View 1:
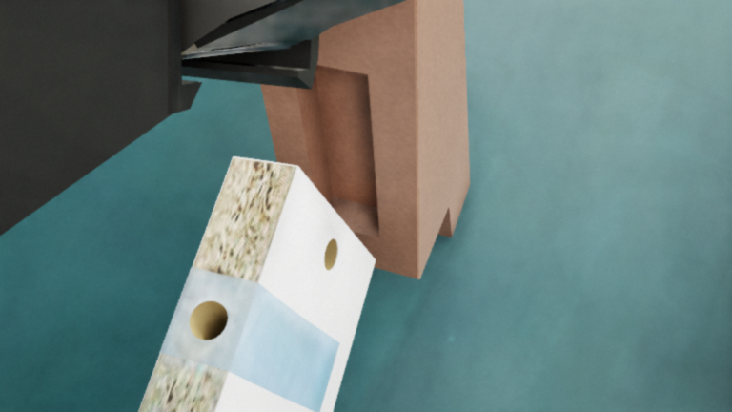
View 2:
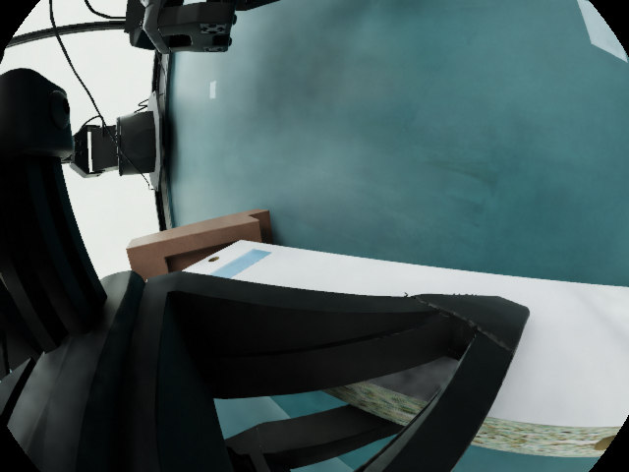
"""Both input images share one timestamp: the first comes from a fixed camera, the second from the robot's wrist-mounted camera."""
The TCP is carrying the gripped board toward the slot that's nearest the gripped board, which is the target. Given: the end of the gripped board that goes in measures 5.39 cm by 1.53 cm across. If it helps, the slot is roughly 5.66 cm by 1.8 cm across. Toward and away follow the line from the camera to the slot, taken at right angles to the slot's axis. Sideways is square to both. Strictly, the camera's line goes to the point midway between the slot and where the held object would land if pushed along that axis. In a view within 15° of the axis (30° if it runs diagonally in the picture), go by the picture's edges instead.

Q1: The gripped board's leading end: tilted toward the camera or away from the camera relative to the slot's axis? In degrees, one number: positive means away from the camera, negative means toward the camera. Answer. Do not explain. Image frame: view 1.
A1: -16.1
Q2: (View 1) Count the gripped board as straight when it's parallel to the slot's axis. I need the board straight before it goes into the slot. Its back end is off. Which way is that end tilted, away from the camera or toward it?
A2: Away from the camera.
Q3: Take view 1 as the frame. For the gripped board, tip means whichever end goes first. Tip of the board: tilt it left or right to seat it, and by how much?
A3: Right by 10.1°
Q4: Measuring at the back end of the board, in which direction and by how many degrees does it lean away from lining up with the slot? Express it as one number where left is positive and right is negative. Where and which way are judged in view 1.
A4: -10.1°
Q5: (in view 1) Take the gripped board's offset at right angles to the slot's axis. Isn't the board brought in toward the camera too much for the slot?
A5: No
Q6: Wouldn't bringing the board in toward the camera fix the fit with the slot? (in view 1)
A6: Yes
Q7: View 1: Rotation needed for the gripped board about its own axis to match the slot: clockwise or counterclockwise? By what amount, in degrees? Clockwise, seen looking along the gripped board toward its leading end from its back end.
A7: 8.3° clockwise
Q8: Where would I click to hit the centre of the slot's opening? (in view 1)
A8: (340, 158)
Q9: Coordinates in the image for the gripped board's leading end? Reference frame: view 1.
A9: (312, 213)
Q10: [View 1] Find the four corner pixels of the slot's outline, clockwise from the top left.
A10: (291, 59), (367, 74), (379, 238), (319, 222)
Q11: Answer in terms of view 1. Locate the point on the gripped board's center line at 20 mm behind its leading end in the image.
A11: (286, 294)
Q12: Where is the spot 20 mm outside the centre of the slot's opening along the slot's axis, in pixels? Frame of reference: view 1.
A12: (307, 217)
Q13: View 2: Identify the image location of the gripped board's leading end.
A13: (211, 267)
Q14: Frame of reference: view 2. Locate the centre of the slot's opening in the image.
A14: (205, 260)
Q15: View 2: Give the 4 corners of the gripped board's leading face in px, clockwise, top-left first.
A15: (170, 276), (240, 239), (246, 260), (180, 299)
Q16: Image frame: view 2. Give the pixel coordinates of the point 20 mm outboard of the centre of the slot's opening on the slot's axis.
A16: (210, 269)
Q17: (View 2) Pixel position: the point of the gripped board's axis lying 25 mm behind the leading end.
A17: (232, 276)
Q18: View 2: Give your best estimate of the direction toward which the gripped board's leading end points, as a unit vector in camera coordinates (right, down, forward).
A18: [-0.77, -0.07, 0.63]
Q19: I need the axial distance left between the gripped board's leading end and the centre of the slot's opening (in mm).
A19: 17.8
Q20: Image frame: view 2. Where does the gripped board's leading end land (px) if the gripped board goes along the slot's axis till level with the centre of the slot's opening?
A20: (207, 259)
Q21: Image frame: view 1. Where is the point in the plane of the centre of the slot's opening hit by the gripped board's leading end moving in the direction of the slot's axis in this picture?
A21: (341, 160)
